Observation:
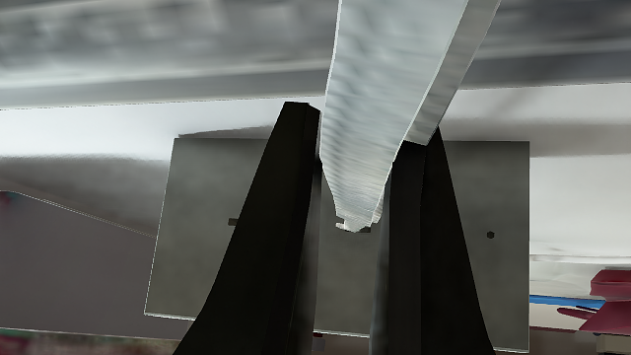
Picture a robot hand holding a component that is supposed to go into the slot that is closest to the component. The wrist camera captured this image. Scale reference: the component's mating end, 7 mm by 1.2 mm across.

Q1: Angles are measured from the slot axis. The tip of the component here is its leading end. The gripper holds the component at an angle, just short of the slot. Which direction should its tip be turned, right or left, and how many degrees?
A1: Right, 12 degrees
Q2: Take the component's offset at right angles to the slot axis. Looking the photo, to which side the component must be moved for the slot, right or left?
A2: Right
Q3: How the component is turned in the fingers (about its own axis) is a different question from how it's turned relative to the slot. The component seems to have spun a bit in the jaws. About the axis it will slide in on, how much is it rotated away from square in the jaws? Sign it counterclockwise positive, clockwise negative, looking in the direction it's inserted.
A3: -12°
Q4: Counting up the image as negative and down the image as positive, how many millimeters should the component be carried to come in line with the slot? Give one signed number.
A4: -1.2 mm
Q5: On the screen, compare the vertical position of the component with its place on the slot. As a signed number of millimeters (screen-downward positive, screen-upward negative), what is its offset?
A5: +1.2 mm
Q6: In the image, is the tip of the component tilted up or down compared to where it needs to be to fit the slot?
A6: up
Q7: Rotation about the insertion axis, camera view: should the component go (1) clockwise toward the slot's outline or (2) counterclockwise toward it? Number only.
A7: 2
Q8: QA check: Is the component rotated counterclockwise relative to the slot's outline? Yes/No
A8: No
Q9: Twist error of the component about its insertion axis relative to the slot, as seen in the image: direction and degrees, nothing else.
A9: clockwise 12°
